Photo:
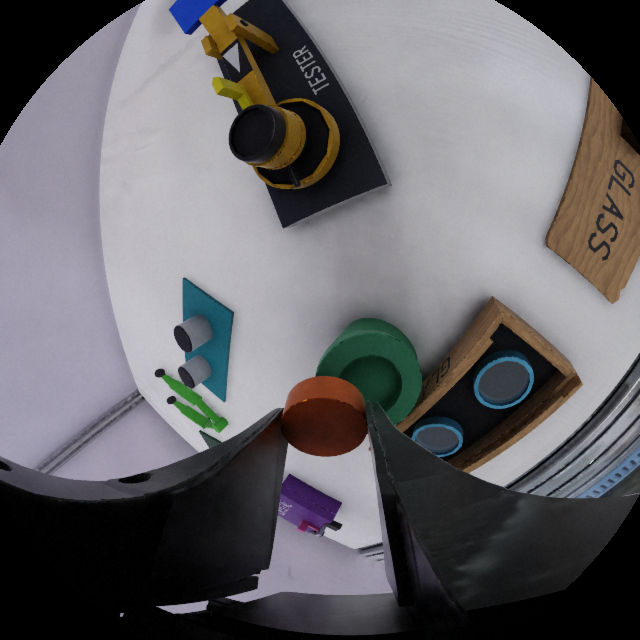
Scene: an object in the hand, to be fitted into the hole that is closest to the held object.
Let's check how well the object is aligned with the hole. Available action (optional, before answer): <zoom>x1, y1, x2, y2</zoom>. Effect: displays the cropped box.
<zoom>190, 260, 460, 530</zoom>
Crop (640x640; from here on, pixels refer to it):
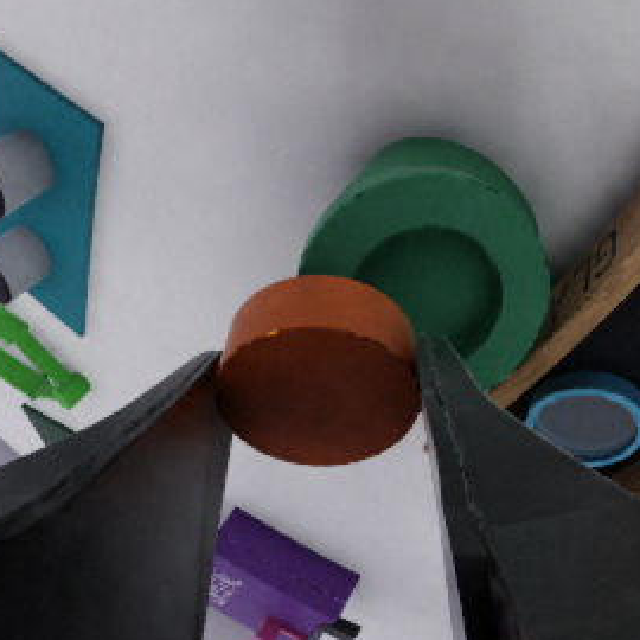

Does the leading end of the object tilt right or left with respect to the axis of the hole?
Right

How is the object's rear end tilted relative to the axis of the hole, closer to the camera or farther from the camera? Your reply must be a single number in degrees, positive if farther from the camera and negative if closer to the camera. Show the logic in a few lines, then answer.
If it were straight, the object would be seen about 26° from end-on
It's seen about 42° from end-on
Its rear end leans 42 - 26 = 16° farther from the camera, so its leading end points closer to the camera
Final answer: 16

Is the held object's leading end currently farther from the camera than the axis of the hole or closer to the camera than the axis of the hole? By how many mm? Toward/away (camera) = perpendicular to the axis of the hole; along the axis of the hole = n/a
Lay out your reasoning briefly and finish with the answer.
Leading end at (321, 350), hole at (426, 302)
Gap along the axis ≈ 27.3 mm
Pushed straight in, it lands at (323, 299)
Its miss has a component of 21.8 px closer to the camera
Scale that way ≈ 3.89 px/mm
Offset = 21.8 / 3.89 = 5.6 mm
Final answer: Closer, 5.6 mm

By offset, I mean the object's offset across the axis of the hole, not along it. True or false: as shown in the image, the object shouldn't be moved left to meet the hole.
True
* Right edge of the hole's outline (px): (502, 286)
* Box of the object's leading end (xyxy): [229, 274, 414, 412]
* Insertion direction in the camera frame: [0.04, -0.11, 0.99]
